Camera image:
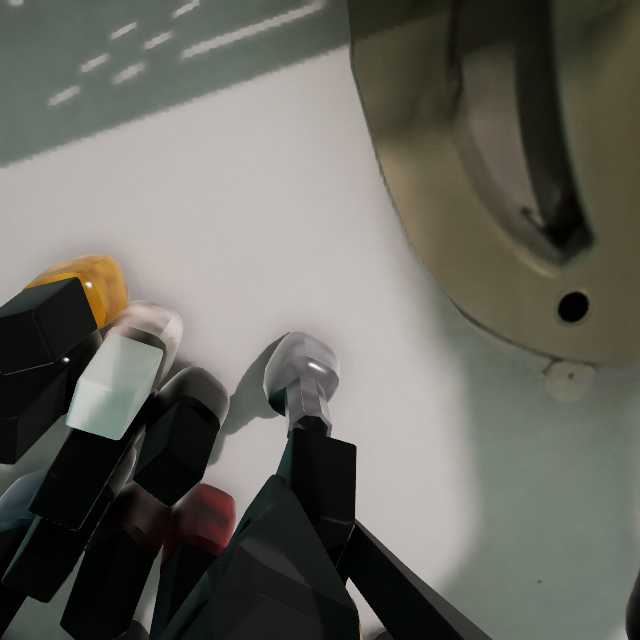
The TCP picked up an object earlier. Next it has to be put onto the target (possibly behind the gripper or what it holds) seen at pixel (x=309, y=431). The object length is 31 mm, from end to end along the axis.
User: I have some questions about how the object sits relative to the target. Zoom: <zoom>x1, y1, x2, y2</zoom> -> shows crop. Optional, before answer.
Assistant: <zoom>230, 400, 410, 580</zoom>
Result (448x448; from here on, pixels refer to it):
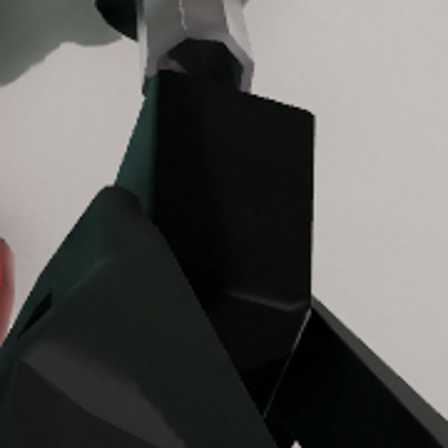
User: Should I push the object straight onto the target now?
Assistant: No. Tilt the object's rear end 6 degrees right and 2 degrees closer to the camera, pivoting on its leading end. Then slide it straight on.
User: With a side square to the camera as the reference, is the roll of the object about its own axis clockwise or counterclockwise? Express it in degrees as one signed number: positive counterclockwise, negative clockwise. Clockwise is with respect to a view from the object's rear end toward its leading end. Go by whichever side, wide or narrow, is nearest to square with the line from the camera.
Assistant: -17
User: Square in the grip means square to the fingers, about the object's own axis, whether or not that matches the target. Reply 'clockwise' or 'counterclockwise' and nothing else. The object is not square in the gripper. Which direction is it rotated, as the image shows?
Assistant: counterclockwise
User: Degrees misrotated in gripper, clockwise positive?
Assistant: -15°
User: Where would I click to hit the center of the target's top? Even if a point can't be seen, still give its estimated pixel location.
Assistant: (198, 78)
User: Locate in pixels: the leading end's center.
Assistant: (211, 158)
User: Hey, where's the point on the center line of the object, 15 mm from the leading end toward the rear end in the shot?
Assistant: (209, 242)
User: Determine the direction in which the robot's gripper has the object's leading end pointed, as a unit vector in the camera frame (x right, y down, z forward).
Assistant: [0.01, -0.34, 0.94]
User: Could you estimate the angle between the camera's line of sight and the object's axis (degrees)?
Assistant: 35
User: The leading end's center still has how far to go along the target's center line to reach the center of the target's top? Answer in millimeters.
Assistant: 20.0 mm
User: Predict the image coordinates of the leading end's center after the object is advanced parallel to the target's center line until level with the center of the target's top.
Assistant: (199, 75)
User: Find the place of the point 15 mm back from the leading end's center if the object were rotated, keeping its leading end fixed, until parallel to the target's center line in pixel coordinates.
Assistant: (223, 236)
